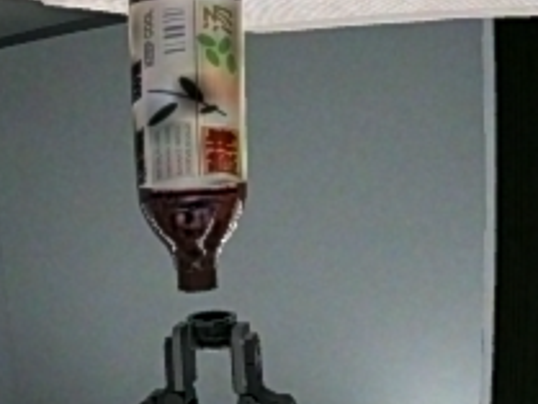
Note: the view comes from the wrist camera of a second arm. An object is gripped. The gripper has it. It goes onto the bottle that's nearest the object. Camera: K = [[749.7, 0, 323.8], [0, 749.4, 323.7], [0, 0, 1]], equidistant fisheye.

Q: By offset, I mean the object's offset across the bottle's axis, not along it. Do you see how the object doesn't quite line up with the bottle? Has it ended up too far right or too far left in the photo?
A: It's ended up too far right.
